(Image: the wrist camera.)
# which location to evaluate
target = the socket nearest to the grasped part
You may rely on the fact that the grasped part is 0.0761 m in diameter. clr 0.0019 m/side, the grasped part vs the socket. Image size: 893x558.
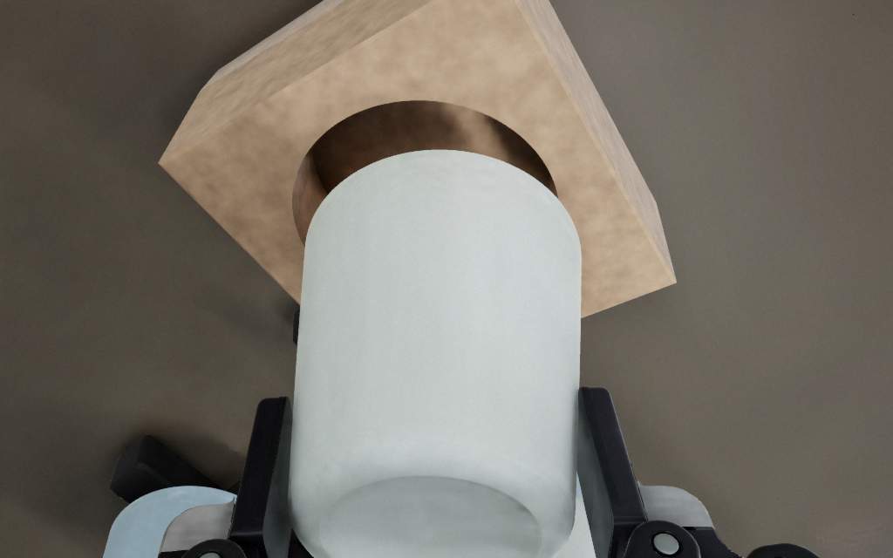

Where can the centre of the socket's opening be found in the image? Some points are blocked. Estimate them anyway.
(425, 219)
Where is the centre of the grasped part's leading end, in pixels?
(442, 266)
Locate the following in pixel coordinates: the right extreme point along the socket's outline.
(557, 232)
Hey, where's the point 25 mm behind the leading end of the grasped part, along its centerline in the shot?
(439, 330)
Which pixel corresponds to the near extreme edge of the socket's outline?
(435, 101)
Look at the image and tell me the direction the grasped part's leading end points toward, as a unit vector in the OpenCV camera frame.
[0.03, -0.66, 0.75]
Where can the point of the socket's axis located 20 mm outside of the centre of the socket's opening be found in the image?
(420, 263)
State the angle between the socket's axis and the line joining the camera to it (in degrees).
38
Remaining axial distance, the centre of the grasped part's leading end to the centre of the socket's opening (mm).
22.0 mm
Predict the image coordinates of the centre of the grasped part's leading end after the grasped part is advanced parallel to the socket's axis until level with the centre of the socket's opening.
(446, 217)
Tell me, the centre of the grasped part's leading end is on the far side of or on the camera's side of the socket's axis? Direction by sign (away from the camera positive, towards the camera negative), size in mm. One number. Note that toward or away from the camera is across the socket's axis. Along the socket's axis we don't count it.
-1.4
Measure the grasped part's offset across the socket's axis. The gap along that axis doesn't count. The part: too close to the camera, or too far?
Too close
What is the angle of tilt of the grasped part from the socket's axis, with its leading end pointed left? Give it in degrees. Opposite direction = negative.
+1
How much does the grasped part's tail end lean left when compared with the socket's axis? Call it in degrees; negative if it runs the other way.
-1
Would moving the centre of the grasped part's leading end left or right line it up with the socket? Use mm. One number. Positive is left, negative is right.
+6.3
